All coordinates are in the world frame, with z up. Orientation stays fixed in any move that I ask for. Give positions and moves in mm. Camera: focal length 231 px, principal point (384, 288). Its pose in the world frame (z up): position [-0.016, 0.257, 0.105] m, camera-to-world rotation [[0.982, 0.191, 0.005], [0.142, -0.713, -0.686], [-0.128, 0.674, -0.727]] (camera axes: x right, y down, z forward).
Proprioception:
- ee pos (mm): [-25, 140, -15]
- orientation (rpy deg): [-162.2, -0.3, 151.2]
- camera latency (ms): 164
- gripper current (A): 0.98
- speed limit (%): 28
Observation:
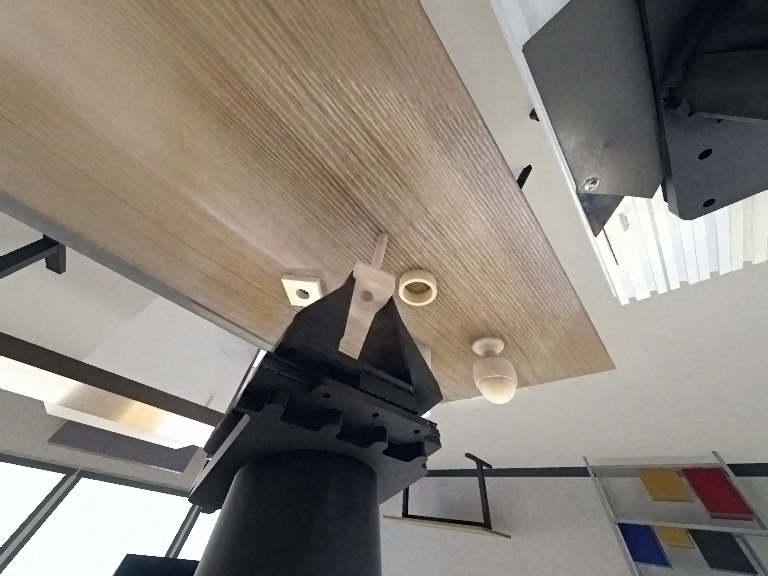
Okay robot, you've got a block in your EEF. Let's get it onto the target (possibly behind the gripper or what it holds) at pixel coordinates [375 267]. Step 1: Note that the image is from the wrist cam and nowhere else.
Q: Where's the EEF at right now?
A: [-25, 140, -15]
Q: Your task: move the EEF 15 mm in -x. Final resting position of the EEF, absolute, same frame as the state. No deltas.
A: [-40, 140, -15]
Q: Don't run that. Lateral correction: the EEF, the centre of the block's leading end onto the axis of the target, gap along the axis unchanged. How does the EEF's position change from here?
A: [1, -3, 0]
